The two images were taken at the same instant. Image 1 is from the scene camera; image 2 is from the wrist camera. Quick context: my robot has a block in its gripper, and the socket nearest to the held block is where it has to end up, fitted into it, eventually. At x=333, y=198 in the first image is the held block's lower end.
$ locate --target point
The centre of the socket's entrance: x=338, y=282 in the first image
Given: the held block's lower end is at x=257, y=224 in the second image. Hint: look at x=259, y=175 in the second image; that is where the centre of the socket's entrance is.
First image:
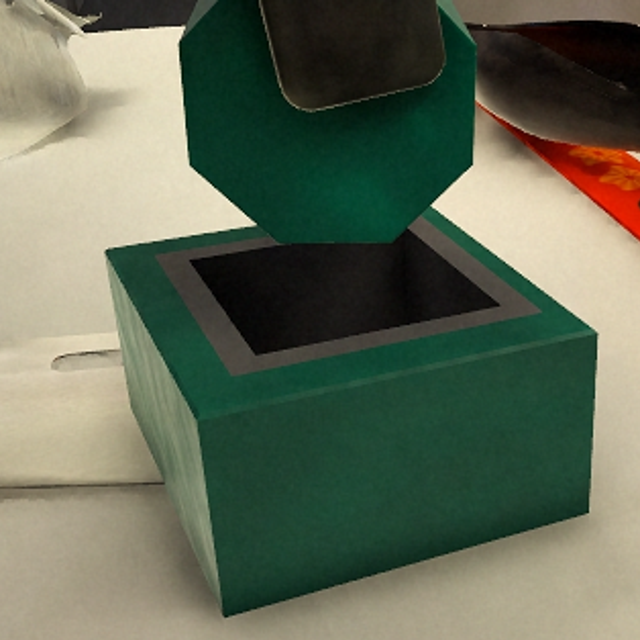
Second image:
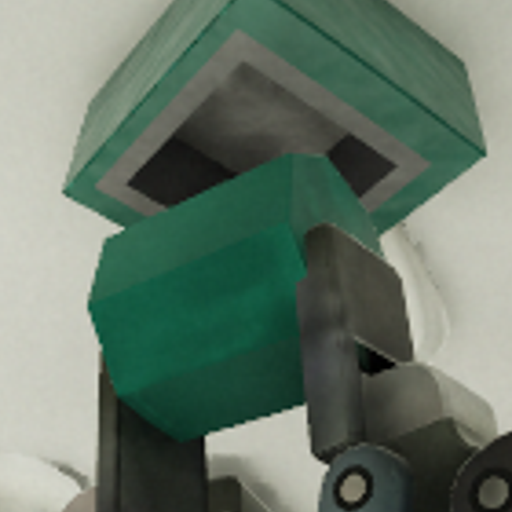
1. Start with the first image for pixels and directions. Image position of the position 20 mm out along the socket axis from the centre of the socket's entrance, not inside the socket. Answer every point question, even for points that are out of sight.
x=330, y=163
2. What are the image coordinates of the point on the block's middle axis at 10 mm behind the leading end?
x=331, y=135
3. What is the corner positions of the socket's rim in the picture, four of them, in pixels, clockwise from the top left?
x=188, y=260, x=403, y=224, x=501, y=306, x=255, y=355
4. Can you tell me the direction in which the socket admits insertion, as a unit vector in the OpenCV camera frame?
[0.00, 0.87, 0.49]
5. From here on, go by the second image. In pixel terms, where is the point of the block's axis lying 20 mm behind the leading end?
x=250, y=302
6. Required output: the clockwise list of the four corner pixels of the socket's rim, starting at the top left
x=242, y=60, x=398, y=166, x=272, y=267, x=125, y=184
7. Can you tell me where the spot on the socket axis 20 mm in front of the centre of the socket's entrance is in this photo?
x=254, y=246
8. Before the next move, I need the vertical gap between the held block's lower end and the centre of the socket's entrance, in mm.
15
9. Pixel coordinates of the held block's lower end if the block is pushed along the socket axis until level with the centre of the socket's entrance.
x=260, y=173
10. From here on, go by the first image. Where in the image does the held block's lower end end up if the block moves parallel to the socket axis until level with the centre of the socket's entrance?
x=339, y=283
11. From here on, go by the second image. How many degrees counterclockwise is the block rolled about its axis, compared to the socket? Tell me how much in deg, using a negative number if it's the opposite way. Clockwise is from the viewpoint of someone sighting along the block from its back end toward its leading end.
-19
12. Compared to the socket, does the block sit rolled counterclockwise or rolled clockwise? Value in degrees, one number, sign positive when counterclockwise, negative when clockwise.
-19
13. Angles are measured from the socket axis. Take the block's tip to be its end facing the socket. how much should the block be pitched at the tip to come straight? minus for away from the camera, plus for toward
+2°
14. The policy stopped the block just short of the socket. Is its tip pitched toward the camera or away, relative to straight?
Its tip is pitched away from the camera.
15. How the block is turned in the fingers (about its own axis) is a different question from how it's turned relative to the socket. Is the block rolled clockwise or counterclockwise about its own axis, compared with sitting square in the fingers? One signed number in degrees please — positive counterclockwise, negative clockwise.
-7
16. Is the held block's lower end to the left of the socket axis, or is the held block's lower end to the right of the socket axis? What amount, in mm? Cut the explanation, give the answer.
0 mm
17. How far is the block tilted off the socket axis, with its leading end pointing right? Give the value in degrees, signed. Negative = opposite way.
1
